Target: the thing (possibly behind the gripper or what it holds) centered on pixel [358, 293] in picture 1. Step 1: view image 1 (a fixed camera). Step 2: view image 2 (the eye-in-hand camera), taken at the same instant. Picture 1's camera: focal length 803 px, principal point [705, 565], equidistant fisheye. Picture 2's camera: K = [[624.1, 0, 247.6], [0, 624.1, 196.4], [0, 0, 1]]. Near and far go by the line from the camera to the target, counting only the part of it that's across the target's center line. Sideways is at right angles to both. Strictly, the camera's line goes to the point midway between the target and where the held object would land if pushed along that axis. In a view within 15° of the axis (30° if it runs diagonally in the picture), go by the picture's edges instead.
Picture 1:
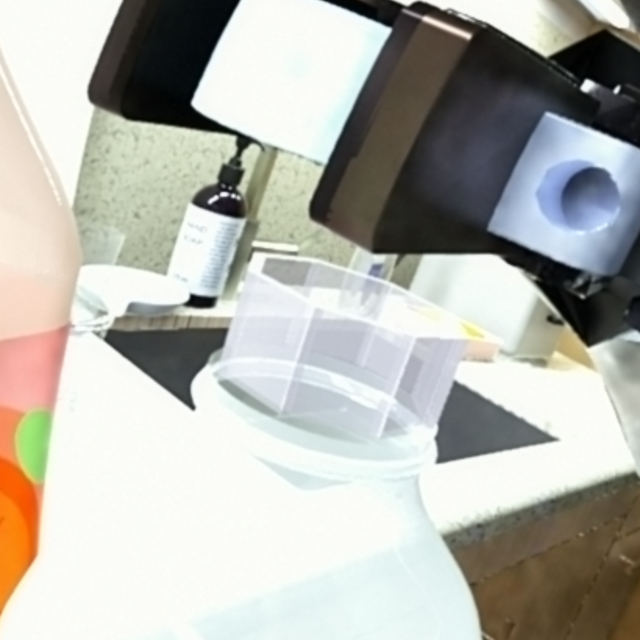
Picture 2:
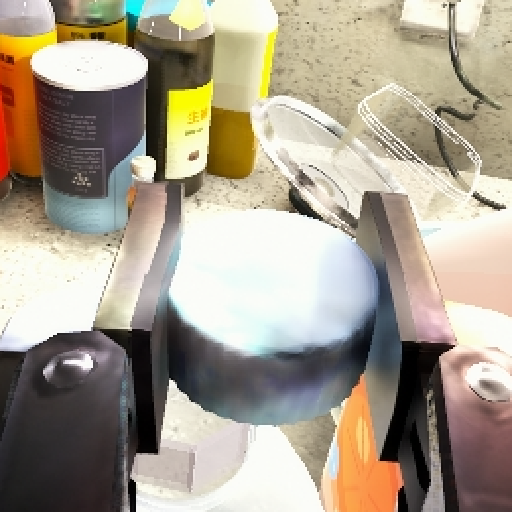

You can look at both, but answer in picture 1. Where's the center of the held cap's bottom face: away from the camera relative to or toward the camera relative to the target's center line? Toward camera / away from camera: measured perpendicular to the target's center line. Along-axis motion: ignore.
Away

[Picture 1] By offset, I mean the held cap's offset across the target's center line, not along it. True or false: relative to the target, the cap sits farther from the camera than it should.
True

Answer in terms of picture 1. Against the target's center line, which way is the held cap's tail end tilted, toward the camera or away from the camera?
Toward
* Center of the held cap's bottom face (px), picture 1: [321, 150]
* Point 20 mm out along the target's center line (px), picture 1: [430, 120]
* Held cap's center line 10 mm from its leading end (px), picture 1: [360, 70]
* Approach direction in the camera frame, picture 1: [-0.44, 0.84, 0.32]
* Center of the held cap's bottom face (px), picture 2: [263, 339]
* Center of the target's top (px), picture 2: [182, 381]
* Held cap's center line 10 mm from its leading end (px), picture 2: [267, 292]
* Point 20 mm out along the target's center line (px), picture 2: [188, 294]
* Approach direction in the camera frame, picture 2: [-0.10, 0.82, 0.56]
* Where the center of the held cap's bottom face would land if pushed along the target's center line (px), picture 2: [254, 391]
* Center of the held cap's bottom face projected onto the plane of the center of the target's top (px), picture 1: [281, 255]

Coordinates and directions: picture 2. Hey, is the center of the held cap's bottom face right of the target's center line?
Yes
